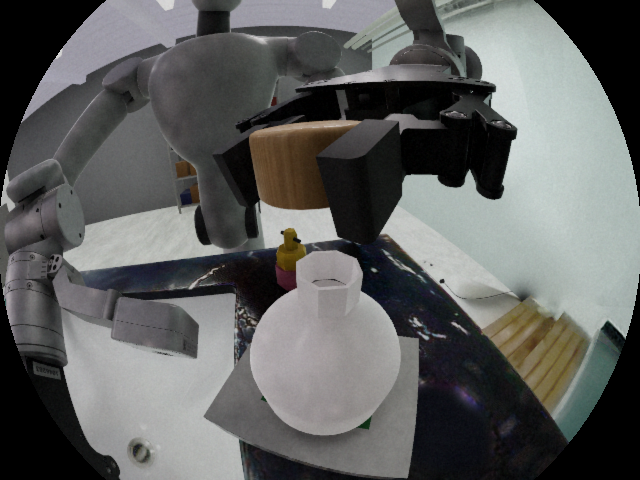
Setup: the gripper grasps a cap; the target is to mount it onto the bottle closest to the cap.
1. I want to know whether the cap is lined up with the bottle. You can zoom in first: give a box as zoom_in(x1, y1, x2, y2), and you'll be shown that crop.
zoom_in(170, 80, 450, 360)
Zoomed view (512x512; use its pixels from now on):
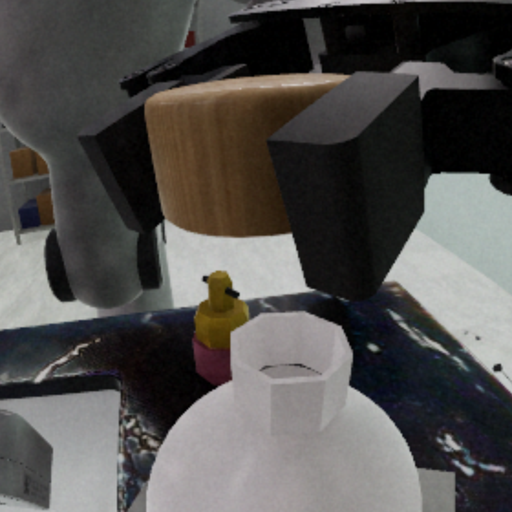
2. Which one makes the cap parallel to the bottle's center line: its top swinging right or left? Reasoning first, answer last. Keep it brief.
Leading end at [264, 194]
10 mm back along its center line: [258, 127]
If it were straight, that would be at [264, 126]
The difference has a component of 5.5 px left
At about 7.24 px/mm, that's 5.5 / 7.24 = 0.8 mm
Its top leans asin(0.8 / 10) = 5° that way, so its leading end points right
=> right
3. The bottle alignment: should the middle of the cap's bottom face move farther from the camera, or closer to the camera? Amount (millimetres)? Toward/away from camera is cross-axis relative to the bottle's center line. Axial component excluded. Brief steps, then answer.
Leading end at [264, 194], bottle at [289, 343]
Gap along the axis ≈ 30.5 mm
Pushed straight on, it lands at [266, 361]
Its miss has a component of 17.9 px closer to the camera
Scale that way ≈ 3.24 px/mm
Offset = 17.9 / 3.24 = 5.5 mm
=> farther, 5.5 mm
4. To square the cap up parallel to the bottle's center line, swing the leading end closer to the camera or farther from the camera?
closer
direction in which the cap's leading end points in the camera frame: [0.07, 0.83, 0.55]
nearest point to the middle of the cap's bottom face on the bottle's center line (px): [293, 186]
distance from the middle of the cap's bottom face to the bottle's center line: 7.0 mm
